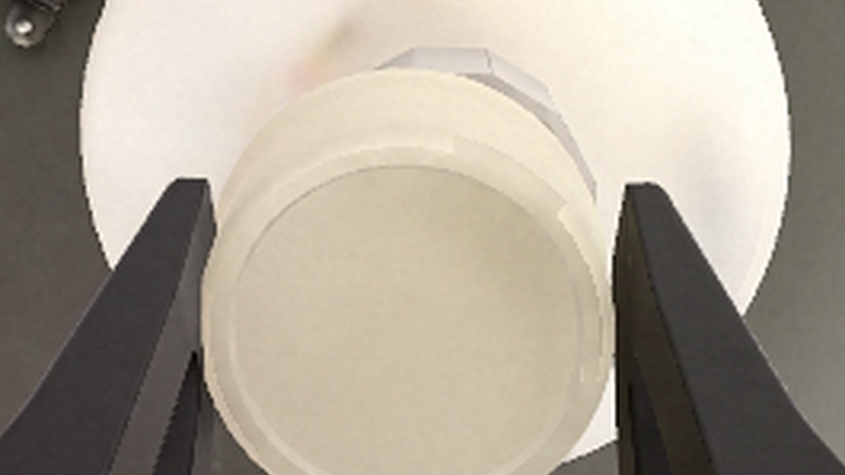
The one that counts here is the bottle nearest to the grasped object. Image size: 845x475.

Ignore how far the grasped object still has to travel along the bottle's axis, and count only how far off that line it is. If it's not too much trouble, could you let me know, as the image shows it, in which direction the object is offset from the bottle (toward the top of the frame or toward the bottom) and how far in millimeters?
Toward the bottom of the frame, 2.6 mm
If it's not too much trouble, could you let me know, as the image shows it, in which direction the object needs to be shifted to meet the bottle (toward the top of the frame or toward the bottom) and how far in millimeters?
Toward the top of the frame, 2.6 mm
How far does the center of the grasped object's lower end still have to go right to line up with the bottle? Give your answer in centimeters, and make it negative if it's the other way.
0.42
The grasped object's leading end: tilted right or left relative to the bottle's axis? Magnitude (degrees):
0°
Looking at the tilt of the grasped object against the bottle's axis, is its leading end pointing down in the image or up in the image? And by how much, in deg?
up, 1°
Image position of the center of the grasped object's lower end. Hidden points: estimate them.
[409, 255]
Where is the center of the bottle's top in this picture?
[448, 217]
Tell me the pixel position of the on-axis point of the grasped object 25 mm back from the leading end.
[405, 337]
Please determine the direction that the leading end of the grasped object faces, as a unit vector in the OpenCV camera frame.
[-0.03, -0.19, 0.98]
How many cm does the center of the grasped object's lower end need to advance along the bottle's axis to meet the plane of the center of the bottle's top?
Can't tell exactly from nearly end-on: about 0.20 to 1.90 cm. A look from the side would help.
